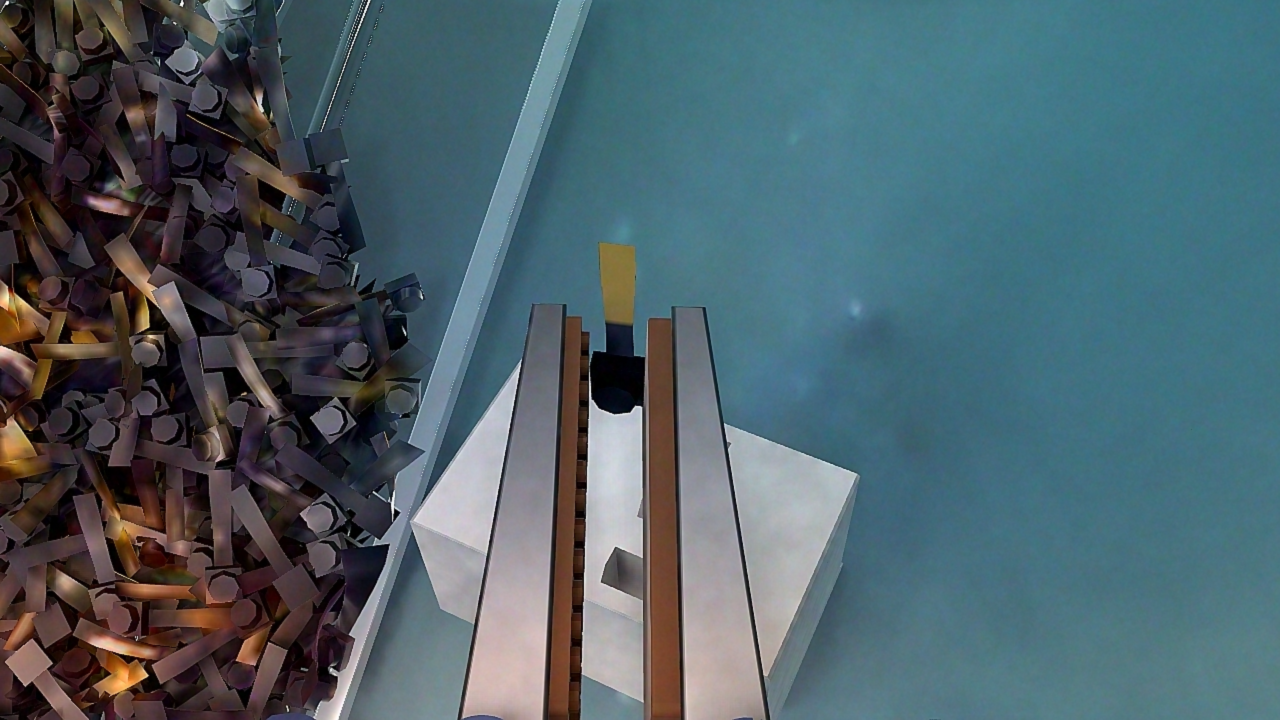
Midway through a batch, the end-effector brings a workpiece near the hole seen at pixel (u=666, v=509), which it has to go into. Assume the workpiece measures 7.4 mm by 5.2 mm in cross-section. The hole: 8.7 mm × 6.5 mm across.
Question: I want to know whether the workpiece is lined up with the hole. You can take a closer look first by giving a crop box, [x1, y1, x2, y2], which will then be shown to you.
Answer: [350, 230, 830, 710]
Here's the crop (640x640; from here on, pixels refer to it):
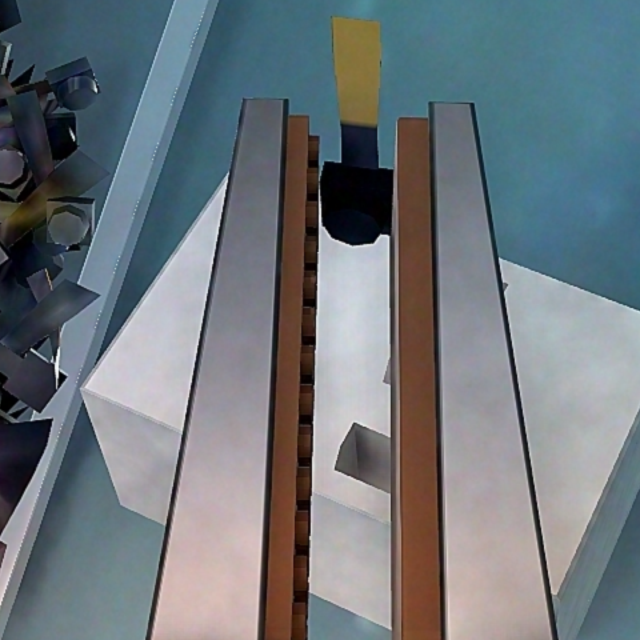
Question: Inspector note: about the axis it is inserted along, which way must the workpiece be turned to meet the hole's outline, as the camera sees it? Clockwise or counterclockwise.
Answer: clockwise
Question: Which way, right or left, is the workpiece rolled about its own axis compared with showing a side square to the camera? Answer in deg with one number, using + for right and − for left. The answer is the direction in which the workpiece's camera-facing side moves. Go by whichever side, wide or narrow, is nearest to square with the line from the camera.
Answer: -12
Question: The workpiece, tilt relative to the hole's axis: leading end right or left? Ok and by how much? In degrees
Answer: 1° left
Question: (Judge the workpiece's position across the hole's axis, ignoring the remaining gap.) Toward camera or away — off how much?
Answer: 2 mm toward the camera.
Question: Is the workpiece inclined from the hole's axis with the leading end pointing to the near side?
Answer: yes
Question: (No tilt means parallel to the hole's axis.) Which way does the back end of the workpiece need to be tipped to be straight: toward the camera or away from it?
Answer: The back end needs to be tipped toward the camera.
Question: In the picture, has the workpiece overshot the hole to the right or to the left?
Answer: It has overshot to the left.
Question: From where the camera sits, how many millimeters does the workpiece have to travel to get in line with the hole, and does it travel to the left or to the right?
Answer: 6 mm, to the right
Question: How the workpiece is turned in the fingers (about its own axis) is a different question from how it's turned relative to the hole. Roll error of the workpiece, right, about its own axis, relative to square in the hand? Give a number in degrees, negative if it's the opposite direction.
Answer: -10
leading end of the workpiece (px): (357,229)
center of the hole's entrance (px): (421,372)
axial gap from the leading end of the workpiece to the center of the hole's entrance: 33 mm
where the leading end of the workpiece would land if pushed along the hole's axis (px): (368,388)
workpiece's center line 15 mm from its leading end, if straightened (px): (350,139)
